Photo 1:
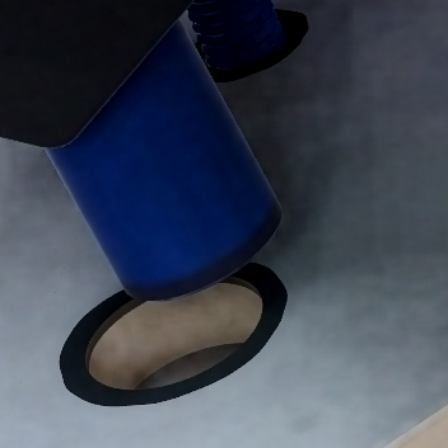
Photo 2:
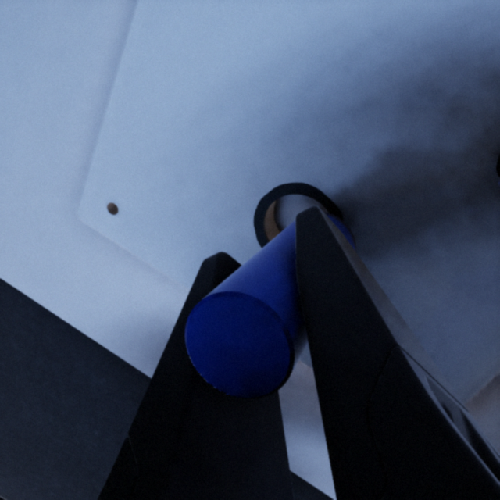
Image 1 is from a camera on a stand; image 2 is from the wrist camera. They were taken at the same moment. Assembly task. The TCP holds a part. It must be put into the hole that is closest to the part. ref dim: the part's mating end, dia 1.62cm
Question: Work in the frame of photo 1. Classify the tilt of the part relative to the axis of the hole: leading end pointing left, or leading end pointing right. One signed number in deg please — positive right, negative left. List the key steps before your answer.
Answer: Leading end at (204, 251)
10 mm back along its center line: (155, 162)
If it were straight, that would be at (167, 162)
The difference has a component of 11.7 px left
At about 11.14 px/mm, that's 11.7 / 11.14 = 1.1 mm
Its rear end leans asin(1.1 / 10) = 6° that way, so its leading end points right
So: 6
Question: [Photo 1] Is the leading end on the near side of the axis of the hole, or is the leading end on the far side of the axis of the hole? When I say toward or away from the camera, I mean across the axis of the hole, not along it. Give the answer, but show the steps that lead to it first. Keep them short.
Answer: Photo 1: leading end at (204, 251), hole at (173, 331)
Photo 2: leading end at (320, 246), hole at (298, 229)
Let g be the gap along the axis, d the offset away from photo 1's camera, and s the offset to the right in photo 1
s ≈ 5.4 mm
In photo 1 it looks 5.6 mm out along the axis: 0.86 g + 0.51 d = 5.6
In photo 2 it looks 0.3 mm out along the axis: 0.47 g - 0.85 d + 0.23 s = 0.3
Solving: g = 4.4 mm, d = 3.5 mm
So: far side
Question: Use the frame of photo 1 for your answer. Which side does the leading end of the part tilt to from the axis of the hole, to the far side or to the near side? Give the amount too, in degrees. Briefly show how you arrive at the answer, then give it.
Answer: Leading end at (204, 251)
10 mm back along its center line: (155, 162)
If it were straight, that would be at (167, 162)
The difference has a component of 5.3 px to the far side
At about 5.33 px/mm, that's 5.3 / 5.33 = 1.0 mm
Its rear end leans asin(1.0 / 10) = 6° that way, so its leading end points to the near side
So: near side, 6 degrees
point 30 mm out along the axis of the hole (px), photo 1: (58, 60)
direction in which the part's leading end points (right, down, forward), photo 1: [0.47, 0.77, 0.44]
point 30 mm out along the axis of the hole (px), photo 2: (253, 292)
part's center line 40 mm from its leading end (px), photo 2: (259, 318)
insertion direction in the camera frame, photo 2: [0.35, -0.42, 0.84]
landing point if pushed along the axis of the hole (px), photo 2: (324, 238)
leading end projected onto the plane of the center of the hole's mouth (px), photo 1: (220, 290)
